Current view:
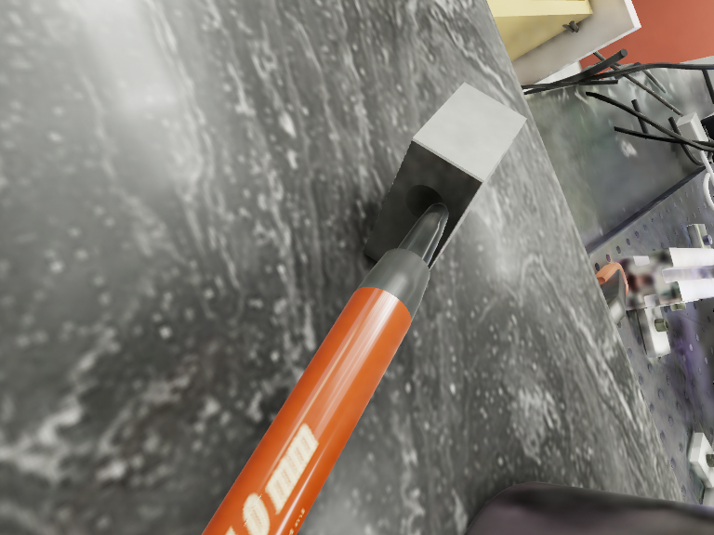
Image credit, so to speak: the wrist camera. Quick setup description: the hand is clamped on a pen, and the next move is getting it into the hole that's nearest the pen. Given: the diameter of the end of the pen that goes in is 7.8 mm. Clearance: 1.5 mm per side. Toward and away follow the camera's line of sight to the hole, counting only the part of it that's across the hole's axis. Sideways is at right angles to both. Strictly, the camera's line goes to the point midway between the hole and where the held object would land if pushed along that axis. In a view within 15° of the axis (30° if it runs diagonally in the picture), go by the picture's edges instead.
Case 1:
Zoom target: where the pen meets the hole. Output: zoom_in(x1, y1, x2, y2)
zoom_in(370, 150, 510, 290)
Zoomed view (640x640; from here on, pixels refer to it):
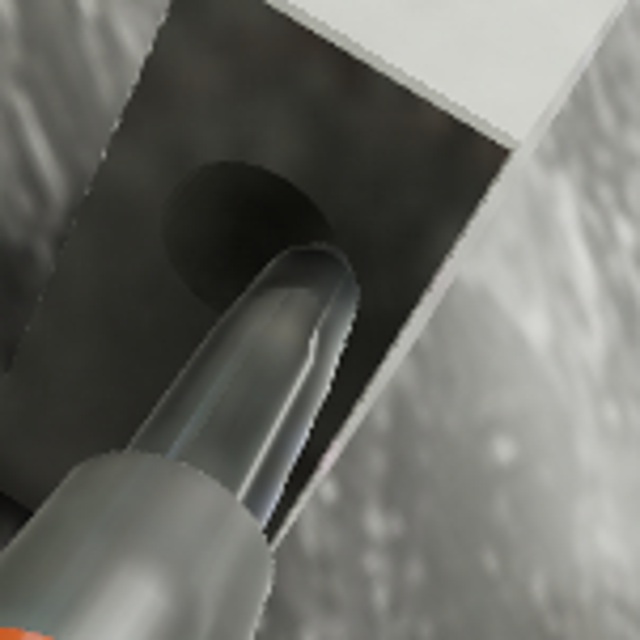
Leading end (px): (329, 258)
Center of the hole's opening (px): (249, 247)
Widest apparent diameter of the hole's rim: 197 px
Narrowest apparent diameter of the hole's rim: 148 px
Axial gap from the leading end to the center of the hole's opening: 0.1 mm
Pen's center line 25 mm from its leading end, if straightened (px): (123, 538)
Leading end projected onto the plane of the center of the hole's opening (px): (330, 257)

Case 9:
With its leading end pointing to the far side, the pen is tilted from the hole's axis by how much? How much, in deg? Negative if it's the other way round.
-1

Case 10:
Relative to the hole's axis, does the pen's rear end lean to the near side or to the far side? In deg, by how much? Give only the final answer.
Far side, 1°

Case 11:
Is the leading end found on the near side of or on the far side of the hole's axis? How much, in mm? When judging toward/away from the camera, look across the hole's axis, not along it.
Near side, 2.9 mm

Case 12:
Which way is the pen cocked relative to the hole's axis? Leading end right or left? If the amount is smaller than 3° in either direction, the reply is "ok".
Left

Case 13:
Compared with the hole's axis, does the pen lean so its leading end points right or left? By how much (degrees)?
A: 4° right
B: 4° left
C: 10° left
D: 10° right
B
